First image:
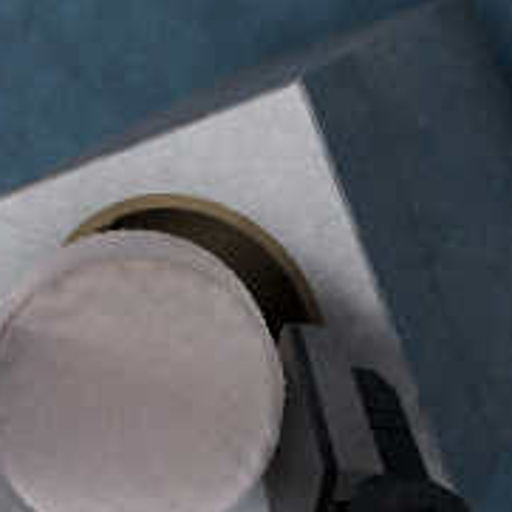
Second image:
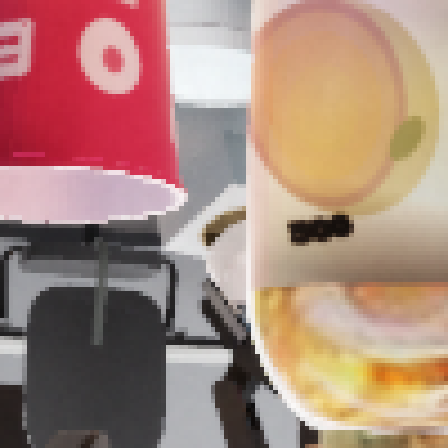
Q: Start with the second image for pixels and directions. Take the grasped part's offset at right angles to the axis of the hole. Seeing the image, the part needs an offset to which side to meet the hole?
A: The right
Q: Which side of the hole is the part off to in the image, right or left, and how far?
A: Left, 3.0 mm
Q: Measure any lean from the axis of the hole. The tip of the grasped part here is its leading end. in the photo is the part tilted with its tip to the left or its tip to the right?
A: left
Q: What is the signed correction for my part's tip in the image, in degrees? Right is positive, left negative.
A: 19.9°
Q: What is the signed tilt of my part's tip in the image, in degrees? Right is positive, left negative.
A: -19.9°
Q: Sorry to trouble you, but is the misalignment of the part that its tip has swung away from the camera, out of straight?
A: Yes
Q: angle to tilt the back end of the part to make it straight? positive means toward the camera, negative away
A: -11.6°
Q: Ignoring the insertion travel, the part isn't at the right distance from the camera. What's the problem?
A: It's too far from the camera.
